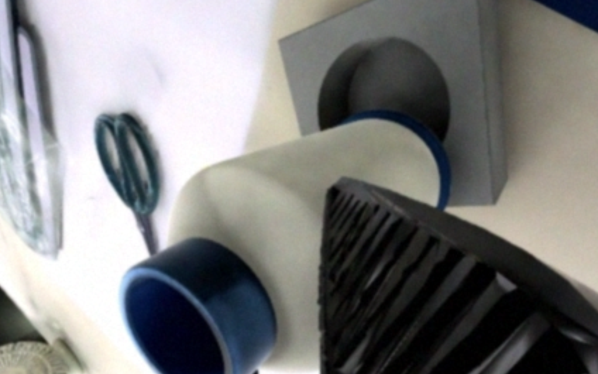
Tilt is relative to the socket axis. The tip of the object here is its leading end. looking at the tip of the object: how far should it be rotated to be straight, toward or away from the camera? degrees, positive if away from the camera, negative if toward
-6°
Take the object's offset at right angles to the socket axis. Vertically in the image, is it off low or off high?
Low
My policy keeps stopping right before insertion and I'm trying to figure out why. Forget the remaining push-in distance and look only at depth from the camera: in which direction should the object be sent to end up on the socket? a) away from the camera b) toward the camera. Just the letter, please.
b
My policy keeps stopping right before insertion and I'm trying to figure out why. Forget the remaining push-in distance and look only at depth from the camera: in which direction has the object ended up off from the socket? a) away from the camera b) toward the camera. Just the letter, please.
a
